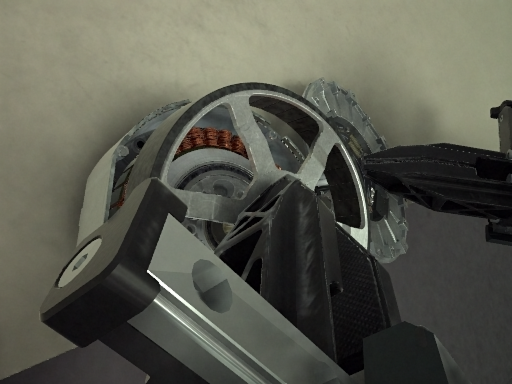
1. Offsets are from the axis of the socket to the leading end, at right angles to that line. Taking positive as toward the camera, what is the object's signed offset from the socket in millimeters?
+2.4 mm

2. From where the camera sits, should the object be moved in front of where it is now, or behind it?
behind

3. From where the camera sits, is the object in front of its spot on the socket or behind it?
in front

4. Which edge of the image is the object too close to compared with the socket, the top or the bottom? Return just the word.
top

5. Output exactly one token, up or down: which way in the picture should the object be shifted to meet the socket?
down

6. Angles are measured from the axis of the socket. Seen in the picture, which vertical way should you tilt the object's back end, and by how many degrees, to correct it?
Up, 8°
